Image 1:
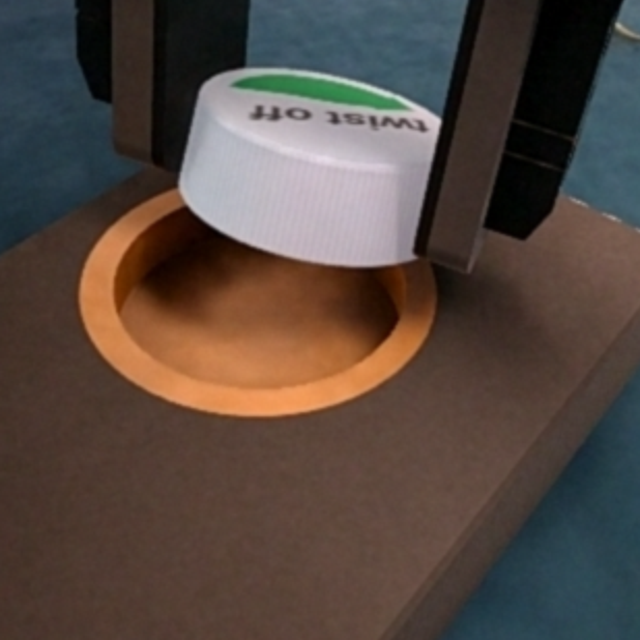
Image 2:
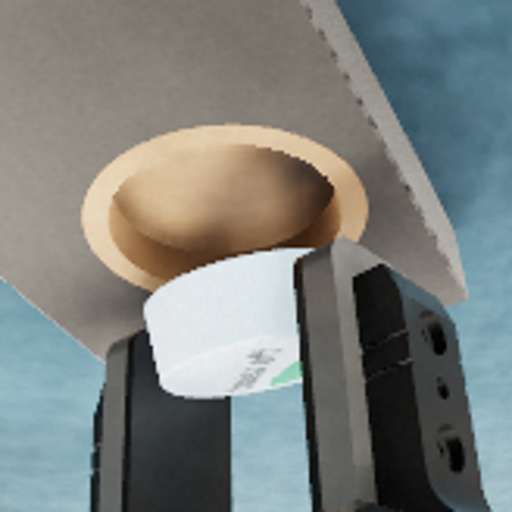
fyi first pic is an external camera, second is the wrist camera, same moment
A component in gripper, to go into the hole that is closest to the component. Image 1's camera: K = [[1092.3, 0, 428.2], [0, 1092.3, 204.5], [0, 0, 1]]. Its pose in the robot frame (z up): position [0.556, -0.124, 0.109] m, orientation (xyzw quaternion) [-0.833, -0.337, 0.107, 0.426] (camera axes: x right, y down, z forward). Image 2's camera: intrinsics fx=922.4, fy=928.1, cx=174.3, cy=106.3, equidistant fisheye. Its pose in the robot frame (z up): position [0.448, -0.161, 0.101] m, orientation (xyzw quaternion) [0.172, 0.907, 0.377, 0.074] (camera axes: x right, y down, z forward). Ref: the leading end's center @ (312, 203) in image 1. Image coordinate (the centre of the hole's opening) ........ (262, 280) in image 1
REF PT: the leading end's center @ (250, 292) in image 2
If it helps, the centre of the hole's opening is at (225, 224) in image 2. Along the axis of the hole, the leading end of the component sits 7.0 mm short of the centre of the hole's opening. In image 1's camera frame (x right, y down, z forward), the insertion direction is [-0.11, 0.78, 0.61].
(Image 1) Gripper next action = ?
Tilt the component's rear end 9° to the left and 15° toward the viewer, pivoting on its leading end. Move the component 5.8 mm to the left and 6.8 mm toward the viewer. Then guide it straight in.
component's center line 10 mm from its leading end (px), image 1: (328, 130)
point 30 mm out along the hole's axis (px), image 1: (267, 72)
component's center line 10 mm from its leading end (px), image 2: (263, 353)
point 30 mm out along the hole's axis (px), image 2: (231, 403)
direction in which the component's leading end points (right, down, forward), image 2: [-0.17, -0.85, 0.50]
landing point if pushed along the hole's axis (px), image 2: (248, 254)
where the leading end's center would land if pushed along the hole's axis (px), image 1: (309, 246)
